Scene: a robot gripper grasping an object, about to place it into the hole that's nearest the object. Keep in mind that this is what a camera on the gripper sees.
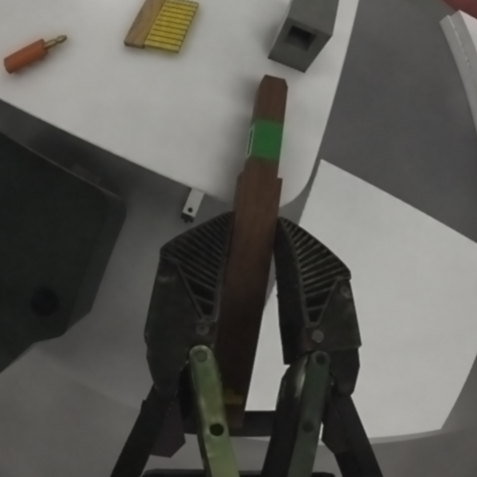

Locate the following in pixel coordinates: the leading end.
(272, 82)
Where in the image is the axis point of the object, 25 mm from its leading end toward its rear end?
(267, 118)
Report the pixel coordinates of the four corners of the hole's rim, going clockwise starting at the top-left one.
(292, 25), (316, 35), (306, 51), (283, 41)
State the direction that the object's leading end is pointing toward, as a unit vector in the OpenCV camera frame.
[0.15, -0.97, 0.20]
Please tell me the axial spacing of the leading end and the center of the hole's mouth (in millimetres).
34.4
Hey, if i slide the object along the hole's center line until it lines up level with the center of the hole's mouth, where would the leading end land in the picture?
(285, 42)
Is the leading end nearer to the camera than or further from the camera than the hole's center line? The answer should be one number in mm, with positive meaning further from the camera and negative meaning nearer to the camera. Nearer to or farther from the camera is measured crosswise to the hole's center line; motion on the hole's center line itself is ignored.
7.8
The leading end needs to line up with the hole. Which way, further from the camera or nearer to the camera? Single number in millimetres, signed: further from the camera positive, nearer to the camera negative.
-7.8
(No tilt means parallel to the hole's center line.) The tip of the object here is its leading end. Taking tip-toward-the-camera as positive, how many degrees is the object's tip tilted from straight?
2 degrees
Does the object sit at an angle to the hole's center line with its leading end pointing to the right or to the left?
left
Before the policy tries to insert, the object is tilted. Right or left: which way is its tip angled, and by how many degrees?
Left, 9 degrees
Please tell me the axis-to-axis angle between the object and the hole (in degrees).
9
